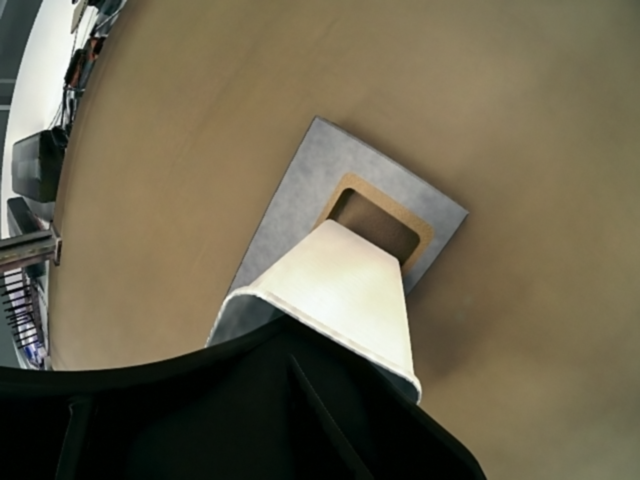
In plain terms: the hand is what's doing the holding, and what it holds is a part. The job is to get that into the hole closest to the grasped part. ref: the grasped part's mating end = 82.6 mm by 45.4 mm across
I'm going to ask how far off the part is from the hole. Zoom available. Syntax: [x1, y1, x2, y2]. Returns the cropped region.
[160, 100, 520, 460]
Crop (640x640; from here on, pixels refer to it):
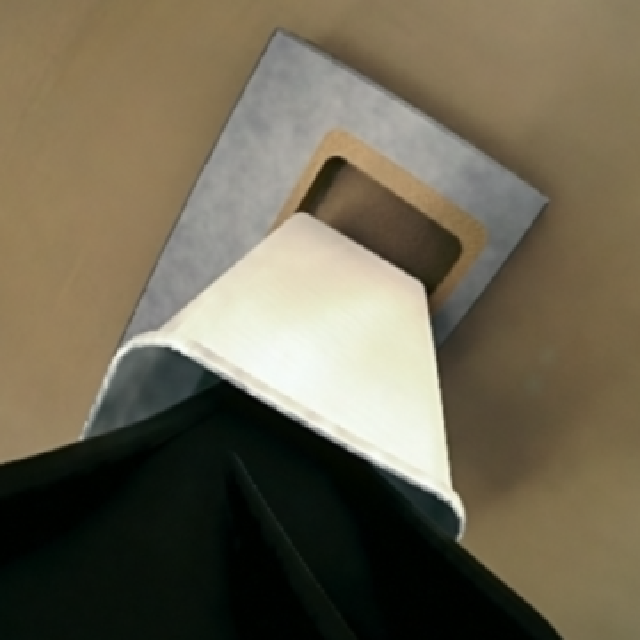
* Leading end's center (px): (296, 352)
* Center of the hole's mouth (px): (324, 309)
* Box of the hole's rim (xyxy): [209, 150, 468, 442]
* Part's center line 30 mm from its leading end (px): (273, 403)
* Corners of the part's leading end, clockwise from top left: (298, 206), (429, 285), (294, 466), (186, 403)
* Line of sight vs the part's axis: 30.0°
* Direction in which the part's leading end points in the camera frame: [0.22, -0.29, 0.93]
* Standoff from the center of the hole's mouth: 7.6 mm
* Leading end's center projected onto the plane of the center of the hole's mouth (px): (305, 344)
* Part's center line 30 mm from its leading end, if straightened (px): (253, 391)

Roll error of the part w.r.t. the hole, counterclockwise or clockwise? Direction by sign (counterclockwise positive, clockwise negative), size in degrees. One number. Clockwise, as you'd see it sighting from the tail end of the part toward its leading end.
1.1

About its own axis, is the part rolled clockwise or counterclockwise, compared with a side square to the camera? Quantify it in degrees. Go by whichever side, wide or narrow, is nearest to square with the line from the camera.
Clockwise, 8.3°

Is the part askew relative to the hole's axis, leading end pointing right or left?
Left

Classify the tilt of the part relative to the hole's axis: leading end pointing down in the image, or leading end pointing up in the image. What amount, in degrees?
Up, 5.3°

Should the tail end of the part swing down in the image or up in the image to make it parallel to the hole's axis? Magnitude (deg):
Up, 5.3°

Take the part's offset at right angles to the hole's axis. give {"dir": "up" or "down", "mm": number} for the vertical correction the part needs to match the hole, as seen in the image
{"dir": "up", "mm": 12.7}
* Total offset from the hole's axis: 14.2 mm
